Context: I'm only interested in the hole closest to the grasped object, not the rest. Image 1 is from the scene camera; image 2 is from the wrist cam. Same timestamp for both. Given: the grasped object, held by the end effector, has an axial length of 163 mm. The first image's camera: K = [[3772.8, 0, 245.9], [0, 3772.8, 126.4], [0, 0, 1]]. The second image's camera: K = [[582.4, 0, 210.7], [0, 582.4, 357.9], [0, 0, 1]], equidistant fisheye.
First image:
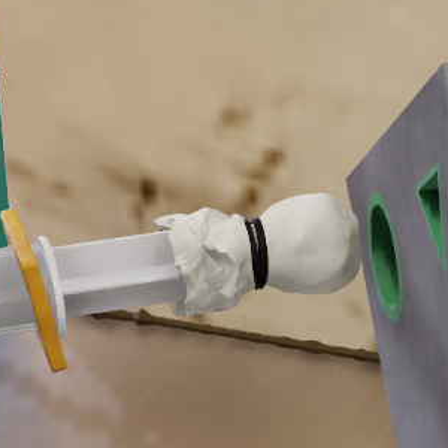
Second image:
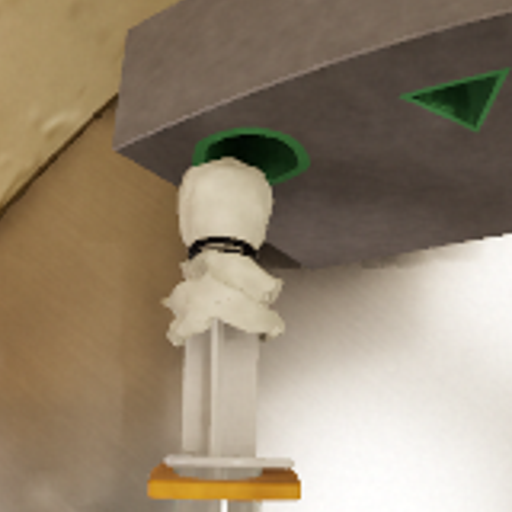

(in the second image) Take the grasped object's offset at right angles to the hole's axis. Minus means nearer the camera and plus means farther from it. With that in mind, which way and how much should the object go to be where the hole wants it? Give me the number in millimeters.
+2 mm

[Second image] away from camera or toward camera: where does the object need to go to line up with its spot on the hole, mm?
away from camera, 2 mm

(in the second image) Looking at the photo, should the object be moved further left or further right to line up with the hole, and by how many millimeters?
Further right, 5 mm
